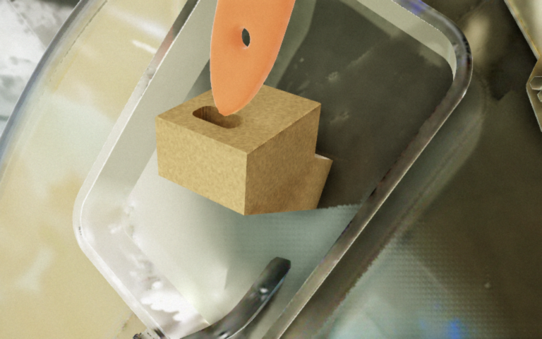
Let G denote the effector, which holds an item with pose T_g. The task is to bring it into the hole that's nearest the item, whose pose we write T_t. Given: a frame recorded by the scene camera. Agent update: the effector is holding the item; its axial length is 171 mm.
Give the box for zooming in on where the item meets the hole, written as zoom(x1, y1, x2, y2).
zoom(140, 0, 350, 210)
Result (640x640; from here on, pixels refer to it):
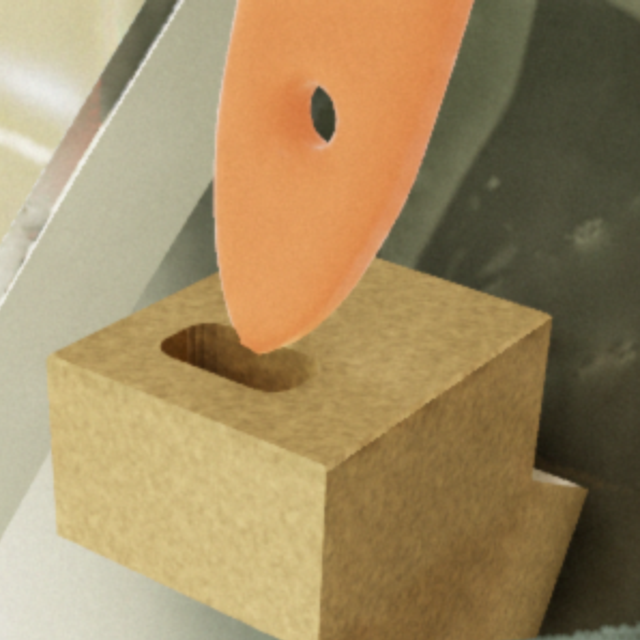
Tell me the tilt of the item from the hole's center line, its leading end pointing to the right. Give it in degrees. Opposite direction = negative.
-12.0
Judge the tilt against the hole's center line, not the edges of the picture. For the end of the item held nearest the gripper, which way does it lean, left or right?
right
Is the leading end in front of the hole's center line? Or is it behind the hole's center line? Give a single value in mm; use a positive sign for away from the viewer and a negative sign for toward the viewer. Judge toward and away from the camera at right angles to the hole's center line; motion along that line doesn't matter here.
-3
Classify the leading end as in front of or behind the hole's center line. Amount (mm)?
3 mm in front
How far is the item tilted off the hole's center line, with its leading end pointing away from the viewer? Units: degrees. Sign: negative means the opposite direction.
-0.8
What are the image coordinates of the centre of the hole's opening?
[240, 356]
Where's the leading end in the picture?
[263, 345]
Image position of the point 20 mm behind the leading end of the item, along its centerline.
[308, 171]
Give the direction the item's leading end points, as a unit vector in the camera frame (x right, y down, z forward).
[-0.27, 0.83, 0.49]
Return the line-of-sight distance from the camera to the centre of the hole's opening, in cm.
17.5 cm
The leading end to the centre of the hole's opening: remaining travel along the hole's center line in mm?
3 mm
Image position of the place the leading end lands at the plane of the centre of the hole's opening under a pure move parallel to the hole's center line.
[262, 367]
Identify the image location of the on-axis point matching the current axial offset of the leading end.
[240, 334]
